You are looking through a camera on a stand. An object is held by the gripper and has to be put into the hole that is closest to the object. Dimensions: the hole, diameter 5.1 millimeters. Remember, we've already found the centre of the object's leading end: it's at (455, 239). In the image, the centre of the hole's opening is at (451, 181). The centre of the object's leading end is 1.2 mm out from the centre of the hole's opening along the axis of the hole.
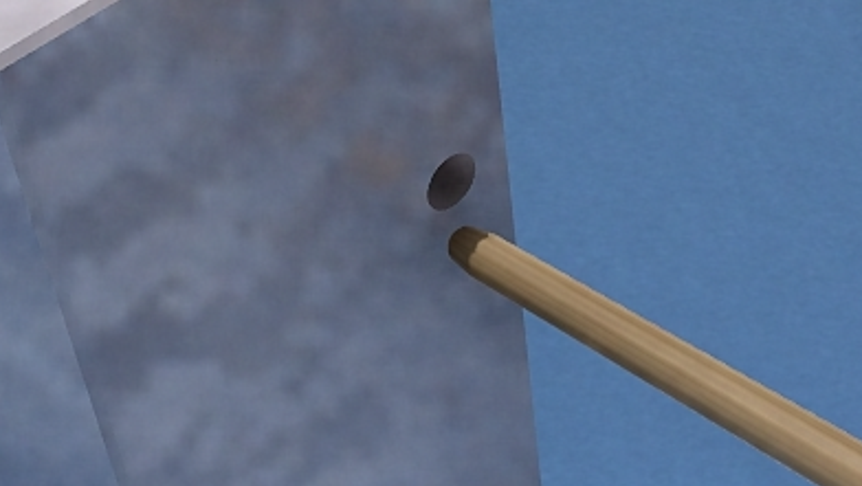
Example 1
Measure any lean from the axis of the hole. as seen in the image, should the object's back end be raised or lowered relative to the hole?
it should be lowered.
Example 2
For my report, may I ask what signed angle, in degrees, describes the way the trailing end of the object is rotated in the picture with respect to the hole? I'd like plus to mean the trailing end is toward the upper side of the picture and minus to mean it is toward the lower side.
+5°
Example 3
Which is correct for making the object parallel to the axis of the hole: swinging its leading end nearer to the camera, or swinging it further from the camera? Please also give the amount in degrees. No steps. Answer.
1° further
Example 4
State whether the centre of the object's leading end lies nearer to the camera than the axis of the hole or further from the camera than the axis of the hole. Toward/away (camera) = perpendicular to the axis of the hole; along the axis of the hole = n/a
further
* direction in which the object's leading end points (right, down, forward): [-0.79, -0.49, 0.36]
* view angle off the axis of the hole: 55°
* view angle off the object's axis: 57°
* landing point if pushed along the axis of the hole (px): (445, 231)
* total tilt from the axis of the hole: 5°
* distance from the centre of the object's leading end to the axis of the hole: 0.5 cm
